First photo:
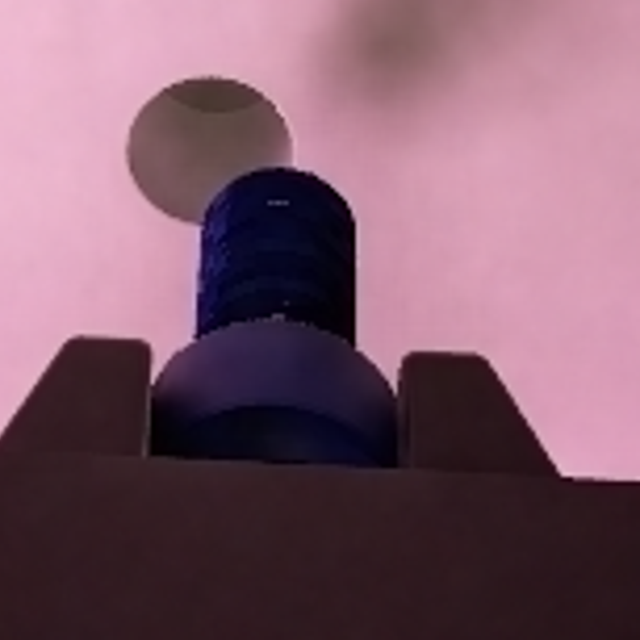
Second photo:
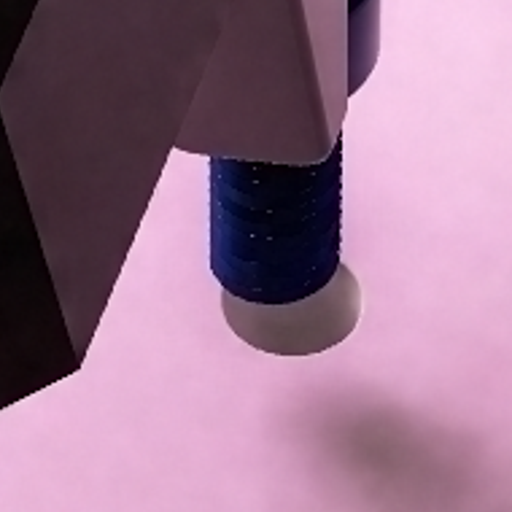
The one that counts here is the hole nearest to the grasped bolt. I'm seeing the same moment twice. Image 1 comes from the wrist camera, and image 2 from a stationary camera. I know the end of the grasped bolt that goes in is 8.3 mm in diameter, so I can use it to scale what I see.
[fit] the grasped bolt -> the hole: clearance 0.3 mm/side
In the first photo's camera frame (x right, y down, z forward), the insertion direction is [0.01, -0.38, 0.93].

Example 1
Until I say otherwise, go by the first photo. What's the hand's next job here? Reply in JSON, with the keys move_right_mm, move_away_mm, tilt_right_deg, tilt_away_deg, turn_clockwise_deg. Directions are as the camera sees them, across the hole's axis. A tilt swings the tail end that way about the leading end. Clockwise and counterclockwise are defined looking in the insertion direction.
{"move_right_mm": -3.9, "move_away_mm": -0.1, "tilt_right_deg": 1, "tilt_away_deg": 0, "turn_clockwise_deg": 0}
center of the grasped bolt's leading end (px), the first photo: [278, 230]
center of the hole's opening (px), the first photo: [210, 152]
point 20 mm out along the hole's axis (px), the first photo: [198, 332]
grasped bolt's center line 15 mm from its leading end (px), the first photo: [271, 373]
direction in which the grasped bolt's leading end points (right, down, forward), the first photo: [0.02, -0.38, 0.93]
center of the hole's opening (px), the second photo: [292, 300]
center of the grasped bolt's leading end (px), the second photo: [275, 259]
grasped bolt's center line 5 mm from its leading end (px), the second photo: [275, 208]
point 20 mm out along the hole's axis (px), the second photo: [296, 96]
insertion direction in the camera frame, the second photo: [0.00, 0.60, 0.80]
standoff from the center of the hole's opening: 8.5 mm
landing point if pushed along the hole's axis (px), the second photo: [273, 344]
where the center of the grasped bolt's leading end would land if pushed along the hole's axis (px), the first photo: [281, 157]
